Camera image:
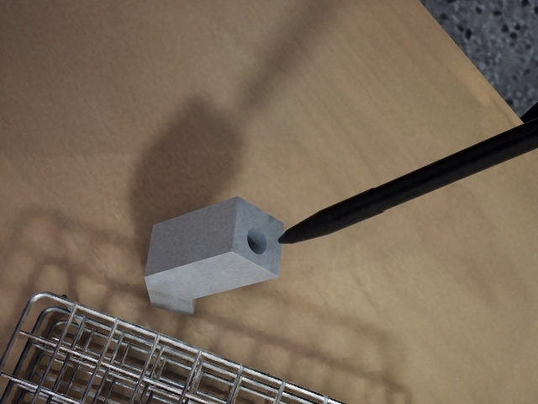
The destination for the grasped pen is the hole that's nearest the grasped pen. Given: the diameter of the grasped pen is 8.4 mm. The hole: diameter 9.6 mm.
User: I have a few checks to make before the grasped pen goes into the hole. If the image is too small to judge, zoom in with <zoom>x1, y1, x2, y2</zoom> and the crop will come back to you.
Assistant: <zoom>170, 170, 320, 320</zoom>
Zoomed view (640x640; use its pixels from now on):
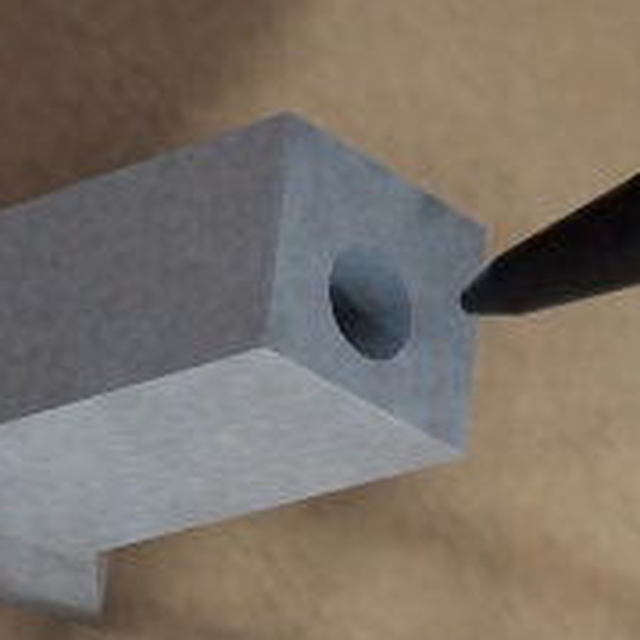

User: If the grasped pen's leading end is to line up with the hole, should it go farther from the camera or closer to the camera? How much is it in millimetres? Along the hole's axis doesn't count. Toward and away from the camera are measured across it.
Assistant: 0.6 mm farther

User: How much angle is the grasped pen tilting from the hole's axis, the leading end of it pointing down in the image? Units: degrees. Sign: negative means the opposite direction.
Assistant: 5

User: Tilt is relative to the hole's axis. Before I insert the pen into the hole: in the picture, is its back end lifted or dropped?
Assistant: Lifted

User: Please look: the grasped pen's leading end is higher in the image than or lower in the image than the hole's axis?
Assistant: lower

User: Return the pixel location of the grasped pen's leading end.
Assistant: (466, 304)

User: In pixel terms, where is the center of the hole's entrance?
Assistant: (370, 301)

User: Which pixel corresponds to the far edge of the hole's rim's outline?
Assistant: (408, 290)

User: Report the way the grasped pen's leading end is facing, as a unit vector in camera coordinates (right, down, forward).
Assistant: [-0.72, 0.33, 0.61]

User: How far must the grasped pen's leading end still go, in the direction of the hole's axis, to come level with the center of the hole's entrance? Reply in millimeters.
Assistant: 9.7 mm

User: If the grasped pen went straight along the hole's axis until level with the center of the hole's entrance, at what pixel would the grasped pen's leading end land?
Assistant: (374, 330)

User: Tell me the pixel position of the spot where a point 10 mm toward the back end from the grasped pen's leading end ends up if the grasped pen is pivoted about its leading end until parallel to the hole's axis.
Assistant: (564, 275)
